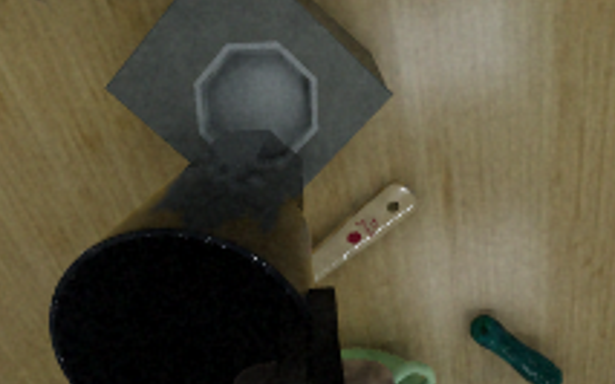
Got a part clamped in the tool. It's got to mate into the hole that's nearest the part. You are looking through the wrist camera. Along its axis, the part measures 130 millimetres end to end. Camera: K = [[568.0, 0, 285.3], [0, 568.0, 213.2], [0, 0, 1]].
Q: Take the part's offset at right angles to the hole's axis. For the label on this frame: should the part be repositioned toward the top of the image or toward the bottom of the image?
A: Top
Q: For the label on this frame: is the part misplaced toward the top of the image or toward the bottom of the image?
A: Bottom
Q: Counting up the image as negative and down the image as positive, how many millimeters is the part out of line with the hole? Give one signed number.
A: +34 mm
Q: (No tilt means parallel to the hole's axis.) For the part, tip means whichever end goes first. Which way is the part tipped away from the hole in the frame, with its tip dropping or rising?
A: rising
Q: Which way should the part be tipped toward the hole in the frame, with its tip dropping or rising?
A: dropping
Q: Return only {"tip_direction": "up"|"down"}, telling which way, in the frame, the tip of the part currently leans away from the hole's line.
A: {"tip_direction": "up"}
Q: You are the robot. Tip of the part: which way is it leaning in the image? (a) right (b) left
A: a
